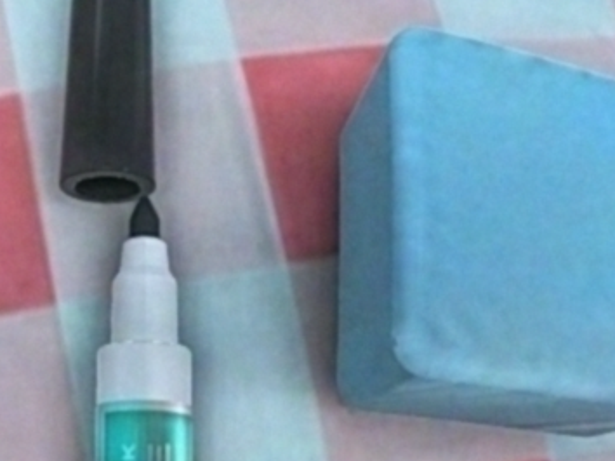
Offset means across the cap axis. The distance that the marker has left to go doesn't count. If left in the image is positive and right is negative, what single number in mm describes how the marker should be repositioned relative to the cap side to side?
+6.1 mm
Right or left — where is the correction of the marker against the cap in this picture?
Left
